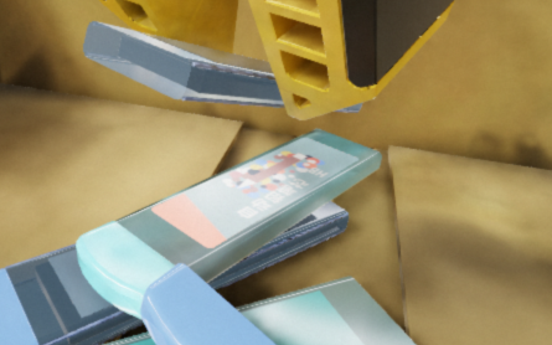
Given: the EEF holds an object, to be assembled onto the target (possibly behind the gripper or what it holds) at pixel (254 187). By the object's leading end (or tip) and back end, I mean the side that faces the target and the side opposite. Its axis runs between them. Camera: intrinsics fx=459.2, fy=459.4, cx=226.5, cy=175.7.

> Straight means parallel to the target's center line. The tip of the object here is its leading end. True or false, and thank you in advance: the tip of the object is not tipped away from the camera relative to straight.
True

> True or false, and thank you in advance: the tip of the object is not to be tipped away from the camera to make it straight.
False

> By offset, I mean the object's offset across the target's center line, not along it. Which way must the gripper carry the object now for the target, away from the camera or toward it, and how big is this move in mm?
Toward the camera, 5.8 mm.

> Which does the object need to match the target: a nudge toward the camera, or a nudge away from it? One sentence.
It needs a nudge toward the camera.

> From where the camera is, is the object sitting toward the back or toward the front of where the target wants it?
back

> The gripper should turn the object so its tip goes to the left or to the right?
So the tip goes to the right.

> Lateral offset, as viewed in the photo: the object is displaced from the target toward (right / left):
Left

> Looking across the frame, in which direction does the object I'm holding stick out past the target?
To the left.

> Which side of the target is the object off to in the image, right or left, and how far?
Left, 2.8 mm
